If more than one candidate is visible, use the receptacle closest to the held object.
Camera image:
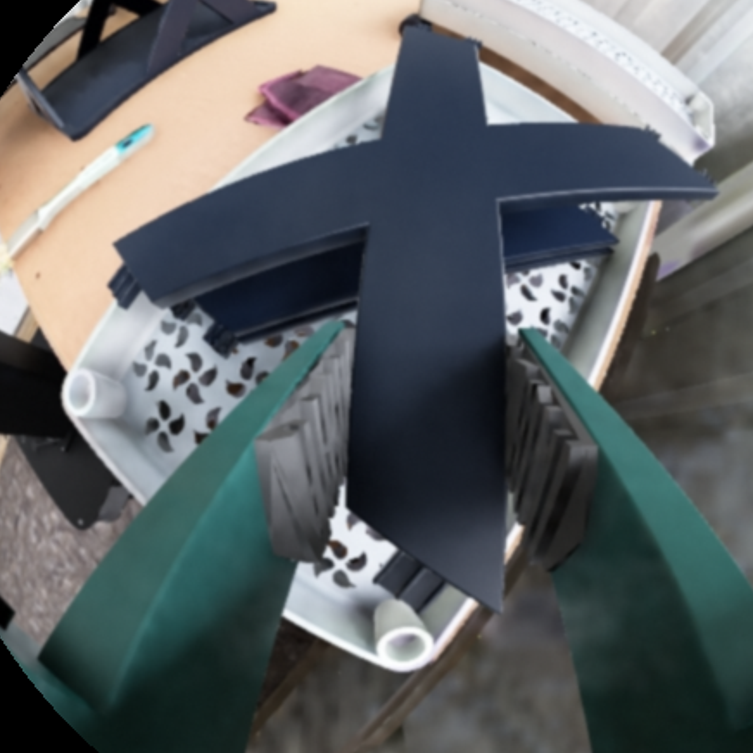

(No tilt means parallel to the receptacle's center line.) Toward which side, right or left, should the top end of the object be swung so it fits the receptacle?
right
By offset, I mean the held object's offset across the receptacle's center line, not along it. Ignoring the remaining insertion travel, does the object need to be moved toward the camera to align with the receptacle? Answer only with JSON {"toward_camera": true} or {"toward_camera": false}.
{"toward_camera": false}
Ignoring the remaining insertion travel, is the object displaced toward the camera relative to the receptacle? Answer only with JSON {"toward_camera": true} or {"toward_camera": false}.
{"toward_camera": true}
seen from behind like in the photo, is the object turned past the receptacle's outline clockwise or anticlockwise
clockwise
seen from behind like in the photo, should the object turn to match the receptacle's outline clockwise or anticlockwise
anticlockwise
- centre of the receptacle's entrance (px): (430, 230)
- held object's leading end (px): (433, 182)
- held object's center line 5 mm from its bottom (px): (434, 170)
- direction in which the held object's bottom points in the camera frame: [-0.03, 0.23, 0.97]
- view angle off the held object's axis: 43°
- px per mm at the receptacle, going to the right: 2.6
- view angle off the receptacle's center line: 36°
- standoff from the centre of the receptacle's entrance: 36 mm
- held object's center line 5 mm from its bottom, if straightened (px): (437, 171)
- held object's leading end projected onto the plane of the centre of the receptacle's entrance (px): (412, 245)
